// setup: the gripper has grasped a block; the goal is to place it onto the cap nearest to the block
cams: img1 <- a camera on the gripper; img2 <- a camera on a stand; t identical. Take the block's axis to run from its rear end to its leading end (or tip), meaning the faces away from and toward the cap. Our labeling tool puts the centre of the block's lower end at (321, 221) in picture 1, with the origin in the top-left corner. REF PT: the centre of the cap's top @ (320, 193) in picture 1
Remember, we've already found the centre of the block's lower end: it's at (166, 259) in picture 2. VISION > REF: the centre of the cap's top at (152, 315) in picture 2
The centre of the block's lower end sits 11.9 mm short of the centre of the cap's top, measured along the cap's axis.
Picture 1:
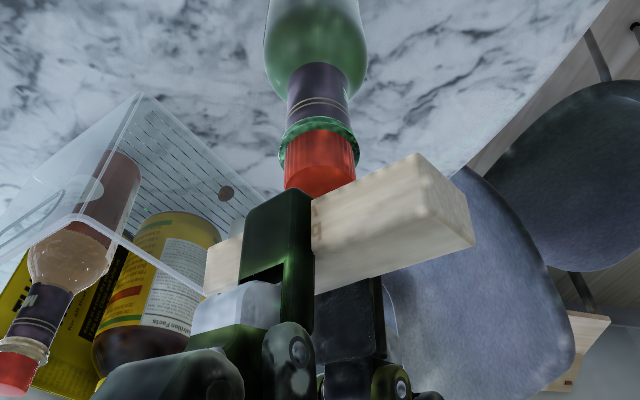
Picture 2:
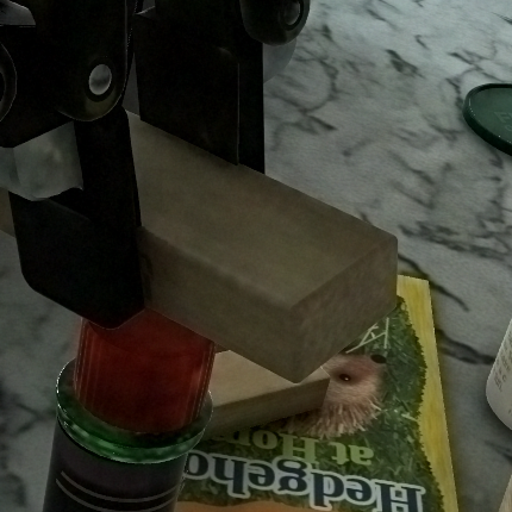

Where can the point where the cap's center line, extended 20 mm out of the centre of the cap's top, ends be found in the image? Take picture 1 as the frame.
(321, 244)

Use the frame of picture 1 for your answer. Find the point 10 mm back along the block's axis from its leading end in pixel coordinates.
(322, 253)

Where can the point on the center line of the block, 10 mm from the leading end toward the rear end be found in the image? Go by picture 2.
(163, 208)

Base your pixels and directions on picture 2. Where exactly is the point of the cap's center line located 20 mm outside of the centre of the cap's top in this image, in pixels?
(172, 217)

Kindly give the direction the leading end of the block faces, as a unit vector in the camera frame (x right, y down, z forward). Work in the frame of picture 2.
[-0.08, 0.77, 0.64]

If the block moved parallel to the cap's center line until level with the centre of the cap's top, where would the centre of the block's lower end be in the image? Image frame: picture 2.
(155, 316)

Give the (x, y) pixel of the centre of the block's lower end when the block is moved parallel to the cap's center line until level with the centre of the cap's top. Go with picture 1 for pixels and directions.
(321, 192)

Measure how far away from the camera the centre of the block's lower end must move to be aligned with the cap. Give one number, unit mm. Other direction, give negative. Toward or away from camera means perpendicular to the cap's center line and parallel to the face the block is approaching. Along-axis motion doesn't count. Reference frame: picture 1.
+0.4

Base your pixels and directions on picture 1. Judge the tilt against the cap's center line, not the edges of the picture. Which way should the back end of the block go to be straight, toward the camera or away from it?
Toward the camera, by 12.8°.

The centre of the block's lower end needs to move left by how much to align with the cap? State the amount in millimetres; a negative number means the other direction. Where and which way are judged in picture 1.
+0.3

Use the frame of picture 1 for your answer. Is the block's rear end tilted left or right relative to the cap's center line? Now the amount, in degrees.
Right, 0.4°

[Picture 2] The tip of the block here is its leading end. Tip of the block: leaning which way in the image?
Right

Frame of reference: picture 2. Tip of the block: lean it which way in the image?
Left
